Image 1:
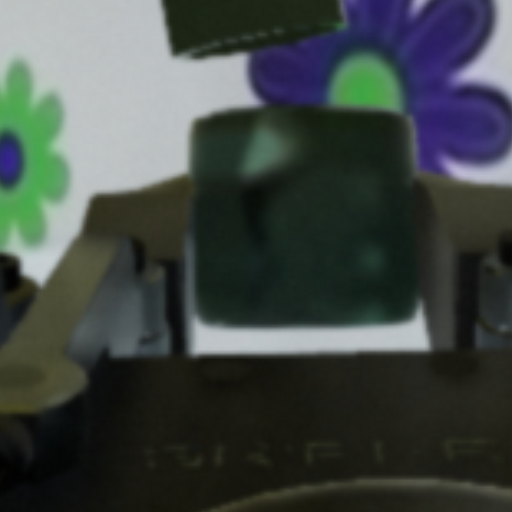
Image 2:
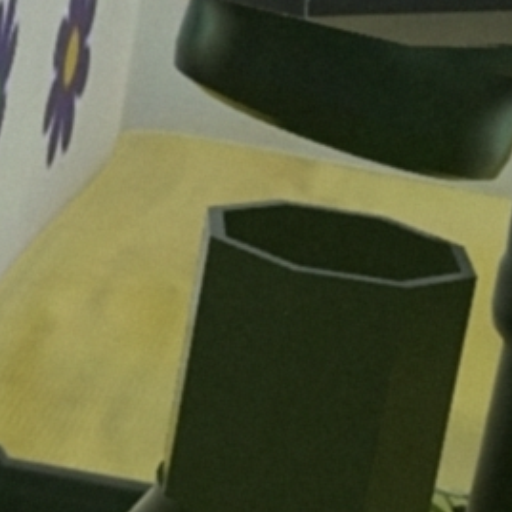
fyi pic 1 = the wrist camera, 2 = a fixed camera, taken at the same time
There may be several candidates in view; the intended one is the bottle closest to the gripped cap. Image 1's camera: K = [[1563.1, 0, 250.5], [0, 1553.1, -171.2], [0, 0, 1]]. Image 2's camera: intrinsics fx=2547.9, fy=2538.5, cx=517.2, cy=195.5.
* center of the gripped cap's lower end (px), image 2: [333, 129]
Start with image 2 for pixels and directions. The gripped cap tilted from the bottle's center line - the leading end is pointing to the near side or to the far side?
near side
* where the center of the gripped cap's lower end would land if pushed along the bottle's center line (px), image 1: [286, 37]
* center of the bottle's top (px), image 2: [340, 241]
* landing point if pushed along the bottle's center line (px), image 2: [311, 242]
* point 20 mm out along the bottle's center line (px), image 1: [289, 183]
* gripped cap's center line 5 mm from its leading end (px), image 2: [351, 77]
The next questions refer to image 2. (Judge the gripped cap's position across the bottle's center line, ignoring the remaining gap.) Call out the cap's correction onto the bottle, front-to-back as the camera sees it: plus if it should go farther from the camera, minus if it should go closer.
+3 mm
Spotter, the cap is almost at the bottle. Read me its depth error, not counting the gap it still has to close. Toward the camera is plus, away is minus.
+3 mm
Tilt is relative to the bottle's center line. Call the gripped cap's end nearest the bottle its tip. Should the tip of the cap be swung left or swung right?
It should be swung right.
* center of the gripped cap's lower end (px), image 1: [301, 112]
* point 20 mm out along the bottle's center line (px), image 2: [379, 31]
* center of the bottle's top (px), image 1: [261, 42]
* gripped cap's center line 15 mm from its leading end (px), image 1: [304, 222]
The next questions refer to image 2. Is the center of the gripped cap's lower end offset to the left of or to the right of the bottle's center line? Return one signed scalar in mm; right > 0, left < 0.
-3
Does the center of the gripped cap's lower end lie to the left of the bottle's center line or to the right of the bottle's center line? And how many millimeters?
3 mm left
